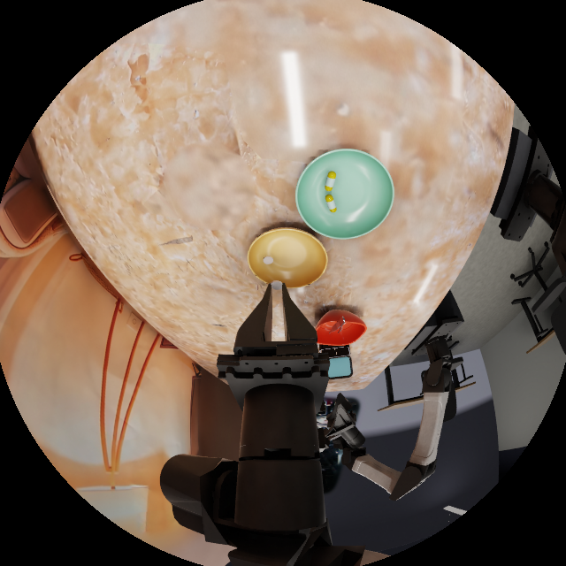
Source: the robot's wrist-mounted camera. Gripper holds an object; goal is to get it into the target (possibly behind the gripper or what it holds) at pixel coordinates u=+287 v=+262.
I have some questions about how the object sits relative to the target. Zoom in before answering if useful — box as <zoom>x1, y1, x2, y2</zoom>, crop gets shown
<zoom>180, 160, 370, 350</zoom>
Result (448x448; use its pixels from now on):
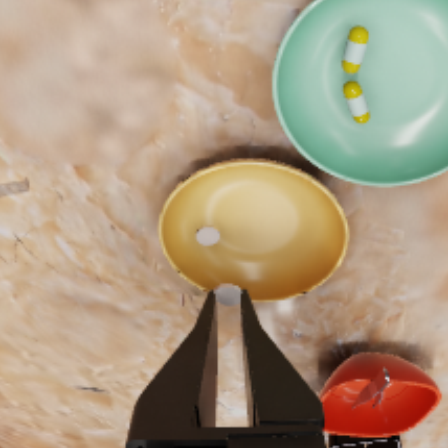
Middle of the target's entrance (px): [252, 242]
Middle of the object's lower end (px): [228, 290]
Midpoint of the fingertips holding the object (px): [230, 300]
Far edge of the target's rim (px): [246, 300]
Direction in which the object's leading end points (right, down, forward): [0.08, -0.77, 0.63]
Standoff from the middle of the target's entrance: 43.7 mm
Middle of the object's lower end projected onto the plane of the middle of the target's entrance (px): [236, 224]

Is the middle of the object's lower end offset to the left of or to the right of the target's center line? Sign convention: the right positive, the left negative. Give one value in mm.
-9.1

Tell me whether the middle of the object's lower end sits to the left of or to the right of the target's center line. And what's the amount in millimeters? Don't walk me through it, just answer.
9.1 mm left

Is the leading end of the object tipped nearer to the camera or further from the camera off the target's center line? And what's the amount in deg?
Hard to tell from this view: probably between 19.0 degrees nearer and 10.0 degrees further. A closer look or another angle would help.

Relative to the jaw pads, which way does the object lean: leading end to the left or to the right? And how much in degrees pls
Hard to tell from this view: probably between 9.0 degrees left and 35.0 degrees right. A closer look or another angle would help.

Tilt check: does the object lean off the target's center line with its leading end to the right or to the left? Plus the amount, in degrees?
Unclear from this view: somewhere between 8.0 degrees left and 21.0 degrees right. I'd look again from closer, or from another side.

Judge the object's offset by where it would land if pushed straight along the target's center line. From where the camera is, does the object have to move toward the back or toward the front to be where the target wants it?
back

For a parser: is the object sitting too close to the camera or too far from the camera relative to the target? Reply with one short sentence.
It is too close to the camera.
